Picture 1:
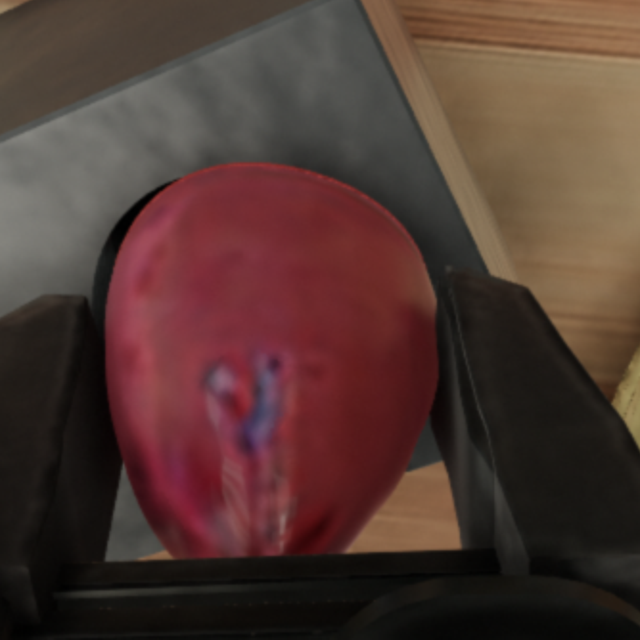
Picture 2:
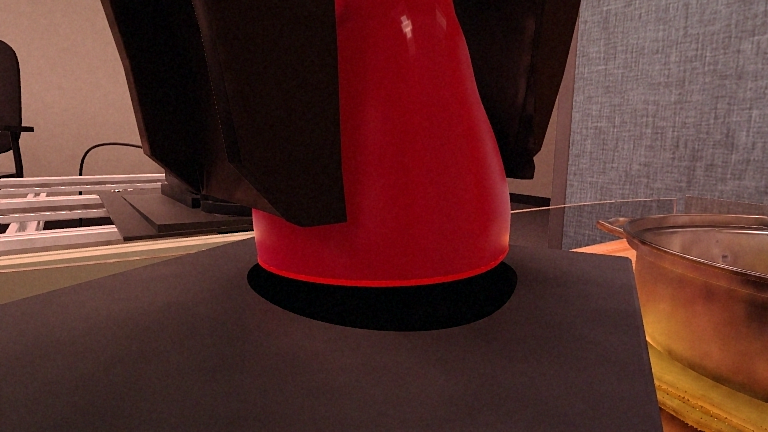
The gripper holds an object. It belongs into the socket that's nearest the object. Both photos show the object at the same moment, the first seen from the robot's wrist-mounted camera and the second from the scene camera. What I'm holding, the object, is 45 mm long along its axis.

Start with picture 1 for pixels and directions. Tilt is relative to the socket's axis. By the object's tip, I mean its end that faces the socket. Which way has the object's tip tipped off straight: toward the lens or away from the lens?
Away from the lens, by 4.3°.
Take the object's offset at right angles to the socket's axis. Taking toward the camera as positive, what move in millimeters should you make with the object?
-2.3 mm
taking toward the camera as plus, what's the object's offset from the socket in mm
+2.3 mm
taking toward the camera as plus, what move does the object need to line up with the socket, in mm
-2.3 mm
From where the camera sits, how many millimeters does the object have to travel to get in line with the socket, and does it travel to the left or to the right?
2.1 mm, to the left
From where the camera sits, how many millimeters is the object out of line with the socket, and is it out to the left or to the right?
2.1 mm, to the right
